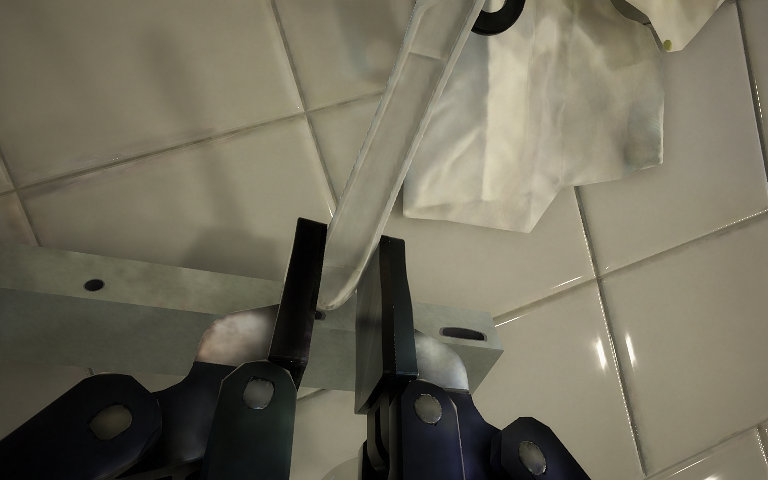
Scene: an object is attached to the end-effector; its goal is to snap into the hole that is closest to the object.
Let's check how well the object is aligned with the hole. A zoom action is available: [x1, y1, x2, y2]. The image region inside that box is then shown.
[240, 120, 470, 350]
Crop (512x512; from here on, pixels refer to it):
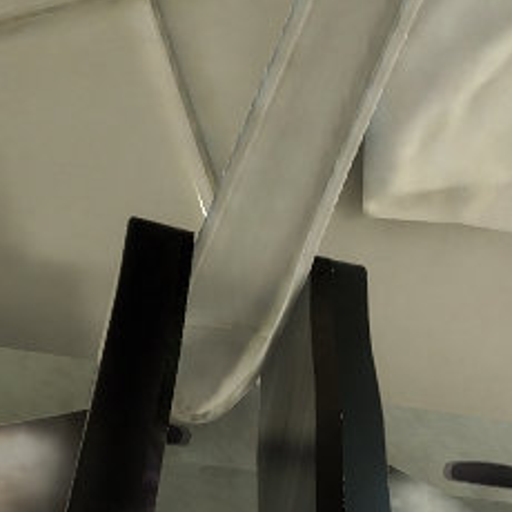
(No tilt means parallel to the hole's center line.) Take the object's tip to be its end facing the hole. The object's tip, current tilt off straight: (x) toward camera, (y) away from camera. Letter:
y
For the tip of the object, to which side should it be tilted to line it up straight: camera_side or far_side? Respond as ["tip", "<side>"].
["tip", "camera_side"]
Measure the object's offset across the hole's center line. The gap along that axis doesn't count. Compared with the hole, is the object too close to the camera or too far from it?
Too far
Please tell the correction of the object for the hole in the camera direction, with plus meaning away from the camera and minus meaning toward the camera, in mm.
-2 mm
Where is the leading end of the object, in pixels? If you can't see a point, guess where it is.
(190, 418)
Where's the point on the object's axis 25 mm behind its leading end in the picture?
(231, 315)
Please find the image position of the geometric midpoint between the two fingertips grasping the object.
(232, 300)
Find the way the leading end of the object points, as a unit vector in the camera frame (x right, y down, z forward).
[-0.29, 0.59, 0.76]
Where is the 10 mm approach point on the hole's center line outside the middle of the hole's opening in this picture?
(139, 374)
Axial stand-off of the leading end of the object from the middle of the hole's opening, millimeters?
3 mm
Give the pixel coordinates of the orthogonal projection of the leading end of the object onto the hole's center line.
(130, 412)
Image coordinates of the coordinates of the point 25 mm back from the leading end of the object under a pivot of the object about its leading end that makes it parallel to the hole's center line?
(232, 276)
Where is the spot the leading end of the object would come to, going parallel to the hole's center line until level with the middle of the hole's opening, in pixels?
(186, 431)
